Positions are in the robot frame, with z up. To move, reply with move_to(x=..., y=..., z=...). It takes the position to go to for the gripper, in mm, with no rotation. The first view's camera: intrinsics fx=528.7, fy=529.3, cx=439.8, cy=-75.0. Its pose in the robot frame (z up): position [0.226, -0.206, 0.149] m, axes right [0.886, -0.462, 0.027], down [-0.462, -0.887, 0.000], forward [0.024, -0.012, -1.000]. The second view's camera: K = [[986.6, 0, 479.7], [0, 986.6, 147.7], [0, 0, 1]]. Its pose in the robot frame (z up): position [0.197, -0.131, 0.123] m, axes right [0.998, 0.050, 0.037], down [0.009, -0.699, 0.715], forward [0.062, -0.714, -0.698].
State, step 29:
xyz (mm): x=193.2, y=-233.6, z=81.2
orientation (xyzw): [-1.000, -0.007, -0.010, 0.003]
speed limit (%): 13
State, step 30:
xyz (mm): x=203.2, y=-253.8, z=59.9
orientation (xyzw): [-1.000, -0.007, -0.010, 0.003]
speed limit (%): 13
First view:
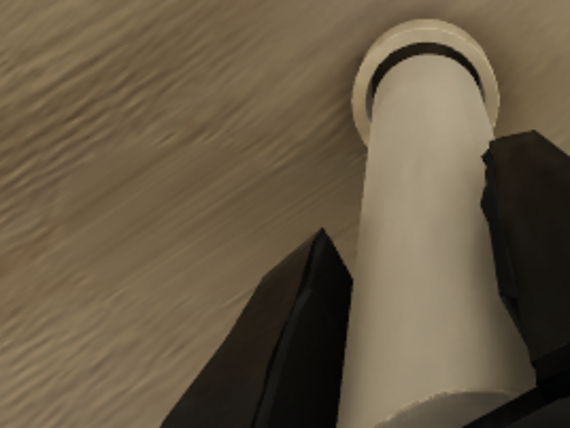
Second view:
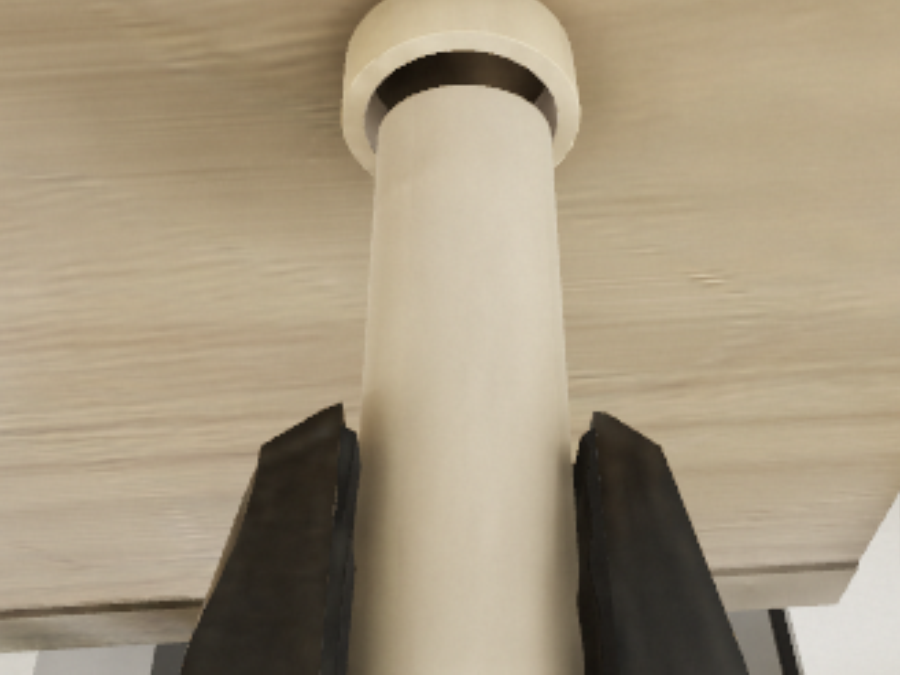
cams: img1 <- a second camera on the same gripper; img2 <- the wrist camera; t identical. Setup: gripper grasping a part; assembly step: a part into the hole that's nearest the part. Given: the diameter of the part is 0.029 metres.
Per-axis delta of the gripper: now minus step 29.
x=10.0, y=-20.2, z=-21.3
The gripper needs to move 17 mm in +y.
move_to(x=203.2, y=-236.8, z=59.9)
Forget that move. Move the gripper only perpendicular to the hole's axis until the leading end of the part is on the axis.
move_to(x=202.7, y=-253.6, z=59.9)
